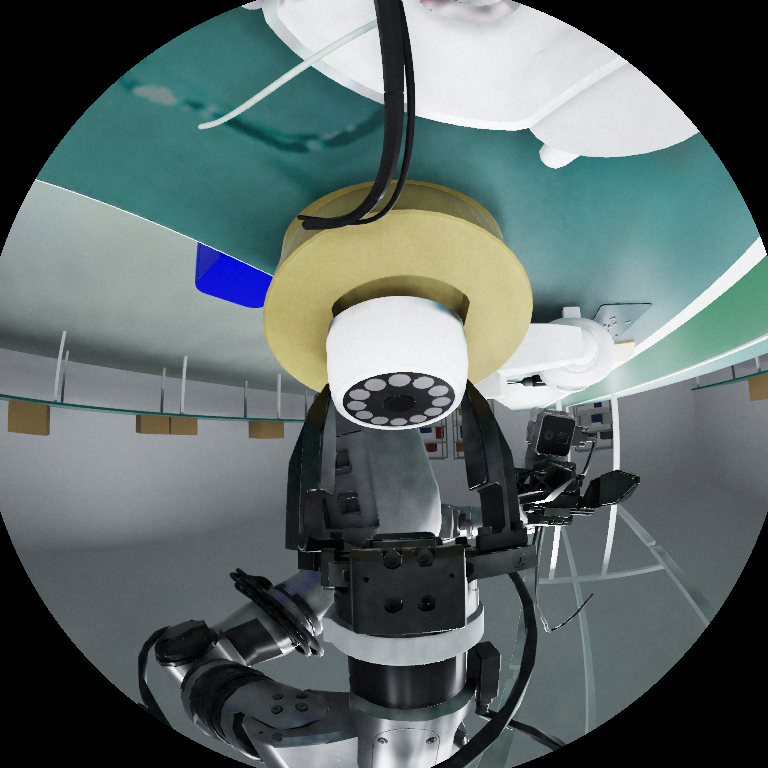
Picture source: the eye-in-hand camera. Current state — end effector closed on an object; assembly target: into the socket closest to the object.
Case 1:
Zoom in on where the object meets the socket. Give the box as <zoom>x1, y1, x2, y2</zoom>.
<zoom>290, 190, 550, 450</zoom>
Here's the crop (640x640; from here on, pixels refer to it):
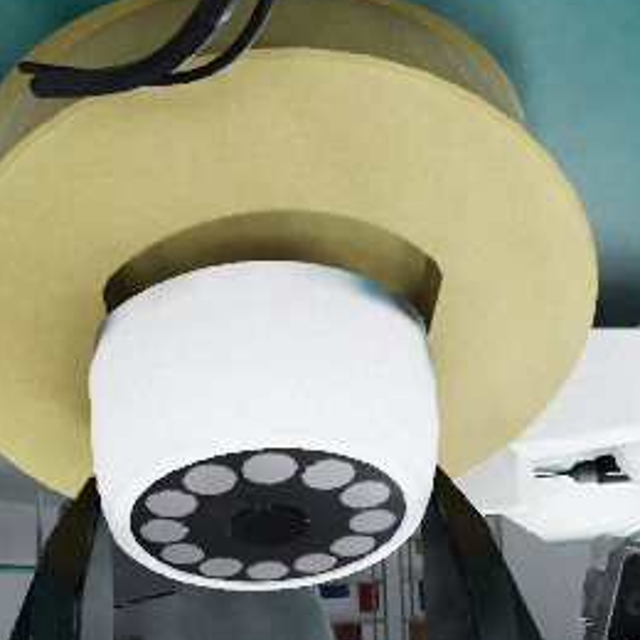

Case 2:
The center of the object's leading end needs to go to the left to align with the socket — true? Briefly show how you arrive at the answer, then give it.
Leading end at x=260, y=407, socket at x=274, y=373
Gap along the axis ≈ 3.3 mm
Pushed straight in, it lands at x=259, y=395
Its miss has a component of 16.8 px to the left
Scale that way ≈ 4.69 px/mm
Offset = 16.8 / 4.69 = 3.6 mm
Answer: No

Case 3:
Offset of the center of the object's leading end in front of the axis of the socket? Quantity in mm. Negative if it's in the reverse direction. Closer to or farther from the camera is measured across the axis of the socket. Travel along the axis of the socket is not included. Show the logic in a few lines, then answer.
Leading end at x=260, y=407, socket at x=274, y=373
Gap along the axis ≈ 3.3 mm
Pushed straight in, it lands at x=259, y=395
Its miss has a component of 20.6 px away from the viewer
Scale that way ≈ 3.02 px/mm
Offset = 20.6 / 3.02 = 6.8 mm
Answer: -6.8

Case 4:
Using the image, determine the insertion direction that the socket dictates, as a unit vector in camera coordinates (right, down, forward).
[-0.04, -0.84, 0.54]

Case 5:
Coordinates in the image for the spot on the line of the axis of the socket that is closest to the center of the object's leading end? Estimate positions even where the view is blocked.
x=275, y=385

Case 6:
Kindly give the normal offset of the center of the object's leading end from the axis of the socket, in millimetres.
7.7
